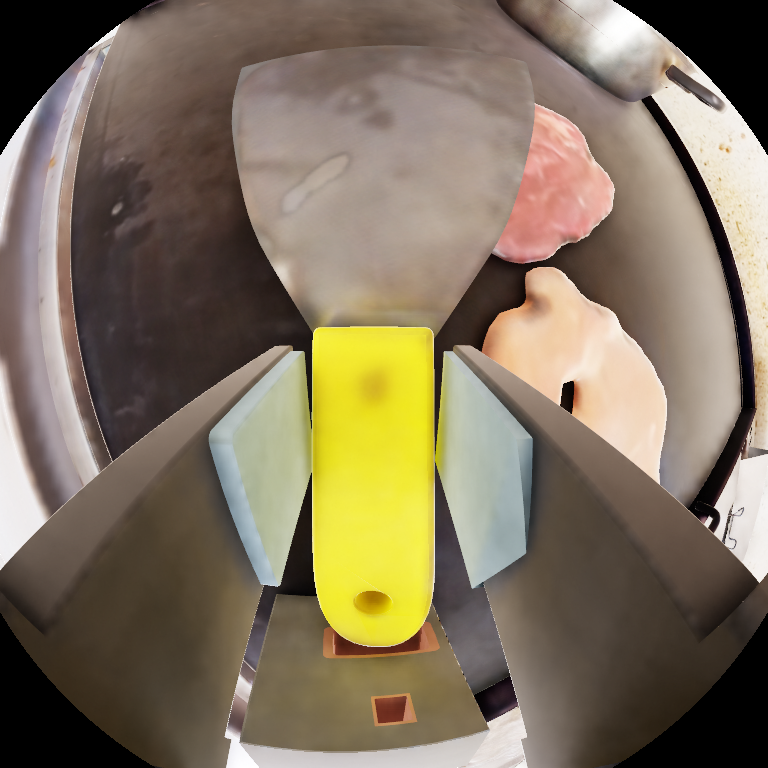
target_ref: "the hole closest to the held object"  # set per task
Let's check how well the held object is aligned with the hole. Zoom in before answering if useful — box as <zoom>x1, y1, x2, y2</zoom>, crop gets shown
<zoom>130, 260, 560, 690</zoom>
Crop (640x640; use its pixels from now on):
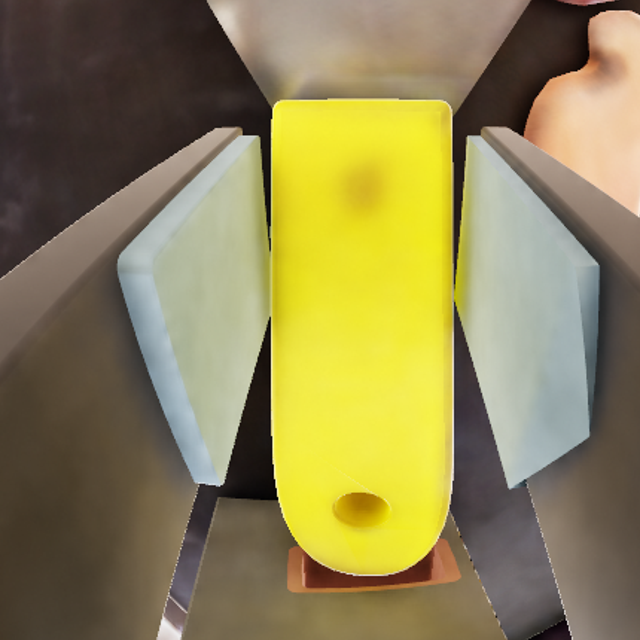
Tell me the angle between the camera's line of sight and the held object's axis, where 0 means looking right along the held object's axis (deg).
36°
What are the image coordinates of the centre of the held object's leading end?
[365, 558]
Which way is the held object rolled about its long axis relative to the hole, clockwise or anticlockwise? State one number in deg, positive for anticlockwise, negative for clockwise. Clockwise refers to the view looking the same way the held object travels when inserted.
-10
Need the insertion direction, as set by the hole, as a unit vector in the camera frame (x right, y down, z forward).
[-0.02, 1.00, 0.01]
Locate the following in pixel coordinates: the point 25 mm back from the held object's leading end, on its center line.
[364, 490]
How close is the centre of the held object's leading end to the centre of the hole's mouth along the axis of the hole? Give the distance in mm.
4.4 mm
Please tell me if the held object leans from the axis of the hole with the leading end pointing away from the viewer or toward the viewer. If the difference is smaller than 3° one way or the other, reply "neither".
Away
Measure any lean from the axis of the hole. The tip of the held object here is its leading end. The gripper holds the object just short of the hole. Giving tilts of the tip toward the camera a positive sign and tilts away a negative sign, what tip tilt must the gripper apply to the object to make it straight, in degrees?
+7°
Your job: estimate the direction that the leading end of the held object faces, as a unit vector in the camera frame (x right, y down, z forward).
[-0.01, 0.99, 0.13]
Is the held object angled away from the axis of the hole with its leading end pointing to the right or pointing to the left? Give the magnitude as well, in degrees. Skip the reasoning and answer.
Right, 1°
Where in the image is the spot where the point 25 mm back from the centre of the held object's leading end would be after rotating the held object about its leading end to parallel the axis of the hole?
[366, 481]
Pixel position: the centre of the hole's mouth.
[372, 566]
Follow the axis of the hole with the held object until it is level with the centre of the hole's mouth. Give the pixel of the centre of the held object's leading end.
[365, 569]
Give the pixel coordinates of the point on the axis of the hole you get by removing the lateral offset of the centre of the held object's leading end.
[372, 555]
